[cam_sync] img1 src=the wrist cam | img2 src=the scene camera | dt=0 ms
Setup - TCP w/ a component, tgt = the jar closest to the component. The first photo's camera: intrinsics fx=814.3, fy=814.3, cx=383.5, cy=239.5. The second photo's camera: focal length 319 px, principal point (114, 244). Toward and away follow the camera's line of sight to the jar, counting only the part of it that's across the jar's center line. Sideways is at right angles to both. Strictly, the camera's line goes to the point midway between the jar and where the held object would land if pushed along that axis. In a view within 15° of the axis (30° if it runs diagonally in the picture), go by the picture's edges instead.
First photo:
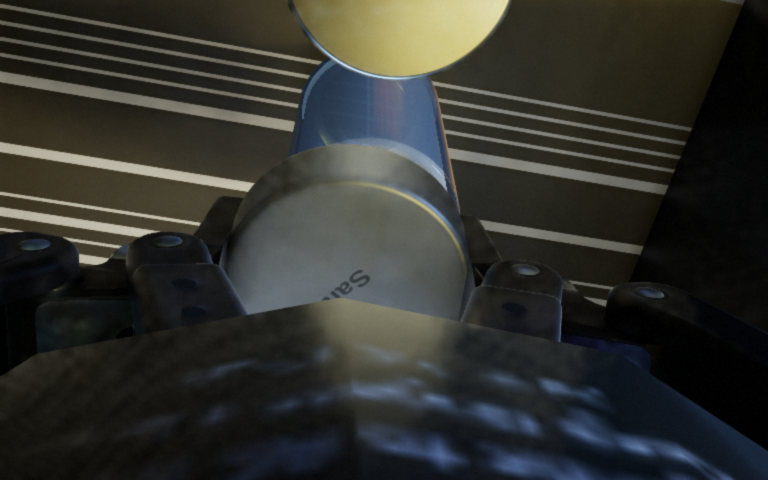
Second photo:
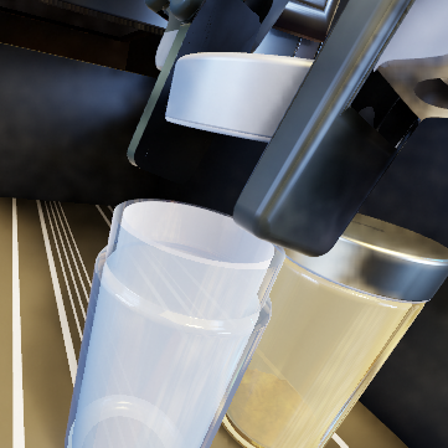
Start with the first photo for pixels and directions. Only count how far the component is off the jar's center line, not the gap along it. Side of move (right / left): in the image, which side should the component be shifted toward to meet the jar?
Right
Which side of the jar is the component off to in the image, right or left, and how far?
Left, 4.0 mm
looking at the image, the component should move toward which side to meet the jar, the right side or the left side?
the right side
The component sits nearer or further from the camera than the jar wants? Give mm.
Nearer, 14.1 mm.
